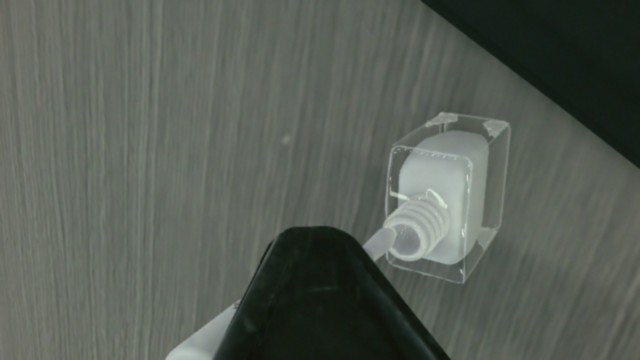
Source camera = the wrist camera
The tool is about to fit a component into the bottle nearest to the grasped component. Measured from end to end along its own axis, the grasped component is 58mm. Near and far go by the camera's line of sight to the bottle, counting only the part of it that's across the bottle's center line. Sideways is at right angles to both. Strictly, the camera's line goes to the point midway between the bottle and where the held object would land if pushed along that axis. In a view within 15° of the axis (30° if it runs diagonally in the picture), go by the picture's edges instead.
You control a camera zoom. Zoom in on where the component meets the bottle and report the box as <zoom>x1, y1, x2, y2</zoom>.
<zoom>320, 150, 460, 290</zoom>
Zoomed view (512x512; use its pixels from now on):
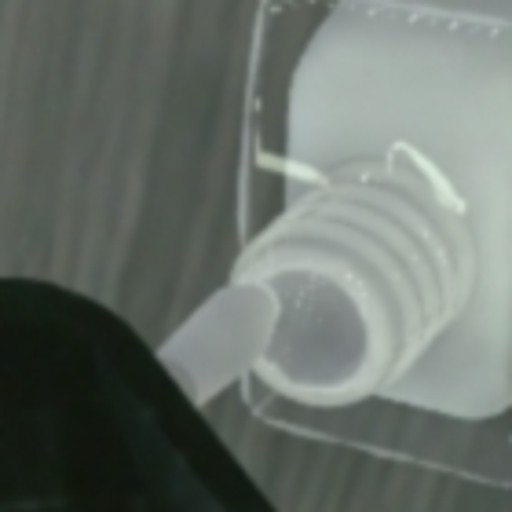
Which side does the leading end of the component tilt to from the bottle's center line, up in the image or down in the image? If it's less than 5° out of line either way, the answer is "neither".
neither
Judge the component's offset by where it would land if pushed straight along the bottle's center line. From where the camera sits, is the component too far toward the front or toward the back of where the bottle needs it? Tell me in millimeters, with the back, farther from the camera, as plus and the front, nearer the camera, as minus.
-4 mm
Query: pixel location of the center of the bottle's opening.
[305, 329]
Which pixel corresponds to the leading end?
[263, 302]
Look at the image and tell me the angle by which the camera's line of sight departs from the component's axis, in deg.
35
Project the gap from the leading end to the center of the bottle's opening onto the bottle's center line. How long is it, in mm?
7 mm
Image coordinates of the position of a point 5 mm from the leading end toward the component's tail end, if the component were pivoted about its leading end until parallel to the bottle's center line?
[223, 340]
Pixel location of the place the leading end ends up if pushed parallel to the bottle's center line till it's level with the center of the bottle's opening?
[315, 252]
